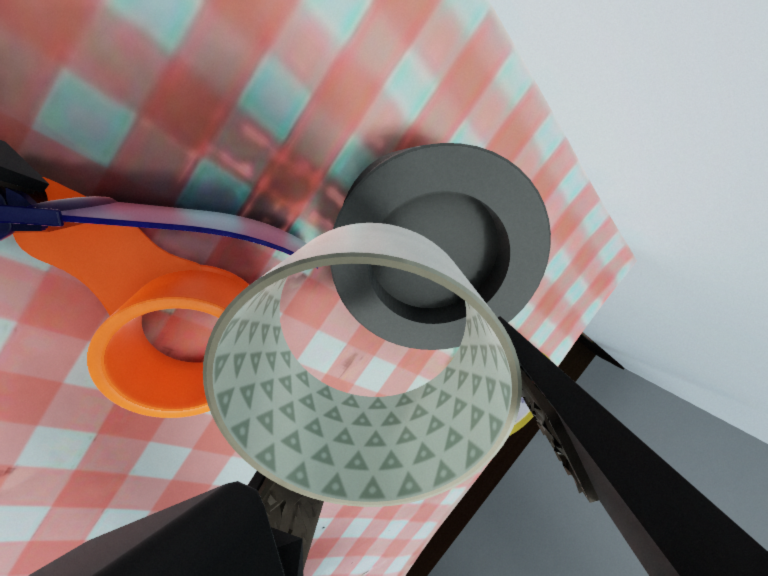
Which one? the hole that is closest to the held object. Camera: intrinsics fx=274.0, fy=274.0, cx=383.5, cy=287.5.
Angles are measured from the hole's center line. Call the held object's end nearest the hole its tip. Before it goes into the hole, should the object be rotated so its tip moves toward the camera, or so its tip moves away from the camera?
It should be rotated so its tip moves toward the camera.

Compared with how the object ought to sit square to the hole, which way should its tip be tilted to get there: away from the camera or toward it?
Toward it

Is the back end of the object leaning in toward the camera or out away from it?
toward

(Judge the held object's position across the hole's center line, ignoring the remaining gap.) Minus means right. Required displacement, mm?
-34.9 mm

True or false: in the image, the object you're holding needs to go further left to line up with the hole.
False

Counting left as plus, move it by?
-34.9 mm
